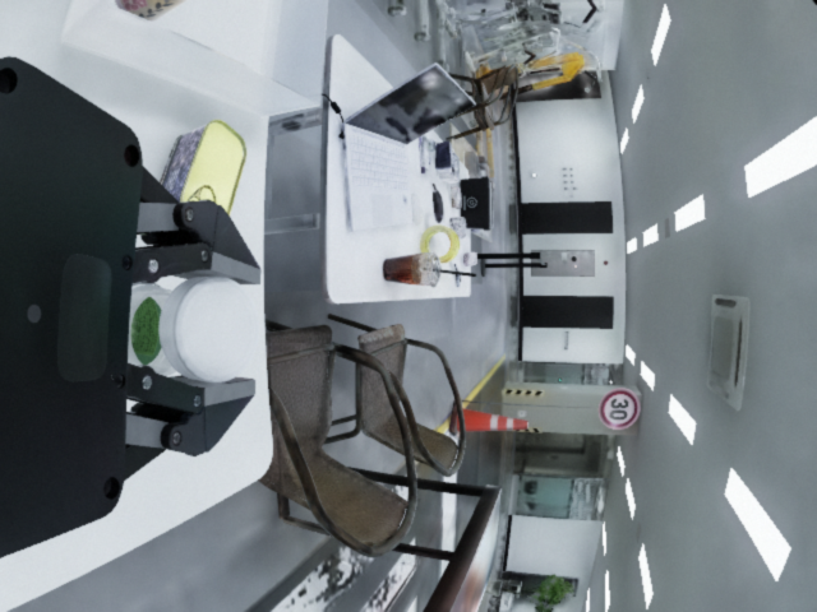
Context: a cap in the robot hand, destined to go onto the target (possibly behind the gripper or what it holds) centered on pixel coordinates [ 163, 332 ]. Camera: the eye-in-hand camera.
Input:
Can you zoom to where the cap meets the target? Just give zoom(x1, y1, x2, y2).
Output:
zoom(90, 230, 270, 410)
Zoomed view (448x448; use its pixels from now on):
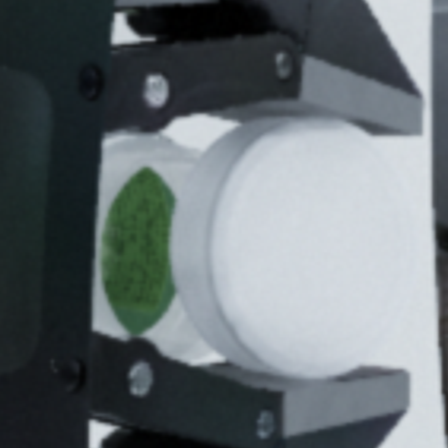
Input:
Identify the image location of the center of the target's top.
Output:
[180, 255]
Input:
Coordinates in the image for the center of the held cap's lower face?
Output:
[280, 245]
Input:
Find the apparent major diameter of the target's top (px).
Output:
220
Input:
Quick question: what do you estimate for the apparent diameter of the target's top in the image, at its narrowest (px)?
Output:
170
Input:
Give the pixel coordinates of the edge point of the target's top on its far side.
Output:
[261, 261]
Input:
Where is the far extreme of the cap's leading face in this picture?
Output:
[378, 253]
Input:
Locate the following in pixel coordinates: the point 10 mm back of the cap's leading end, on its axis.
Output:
[316, 247]
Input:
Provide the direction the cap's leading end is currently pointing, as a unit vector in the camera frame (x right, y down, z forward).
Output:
[-0.87, 0.00, 0.49]
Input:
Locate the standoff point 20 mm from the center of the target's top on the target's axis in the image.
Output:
[257, 262]
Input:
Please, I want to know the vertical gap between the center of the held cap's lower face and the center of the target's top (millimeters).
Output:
18
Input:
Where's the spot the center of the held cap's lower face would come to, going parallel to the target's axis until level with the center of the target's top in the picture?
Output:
[212, 240]
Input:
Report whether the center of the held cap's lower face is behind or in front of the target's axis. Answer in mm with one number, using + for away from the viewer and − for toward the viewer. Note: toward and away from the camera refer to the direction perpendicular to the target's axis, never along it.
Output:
7
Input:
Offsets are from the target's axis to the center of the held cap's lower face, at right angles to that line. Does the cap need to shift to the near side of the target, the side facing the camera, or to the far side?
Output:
near
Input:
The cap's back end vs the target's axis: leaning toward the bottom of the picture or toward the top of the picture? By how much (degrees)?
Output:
0°
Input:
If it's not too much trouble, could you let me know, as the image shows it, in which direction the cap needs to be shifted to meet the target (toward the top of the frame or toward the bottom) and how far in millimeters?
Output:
Toward the bottom of the frame, 3 mm
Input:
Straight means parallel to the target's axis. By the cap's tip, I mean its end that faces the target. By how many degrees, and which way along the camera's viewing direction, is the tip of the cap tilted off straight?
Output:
8° away from the camera
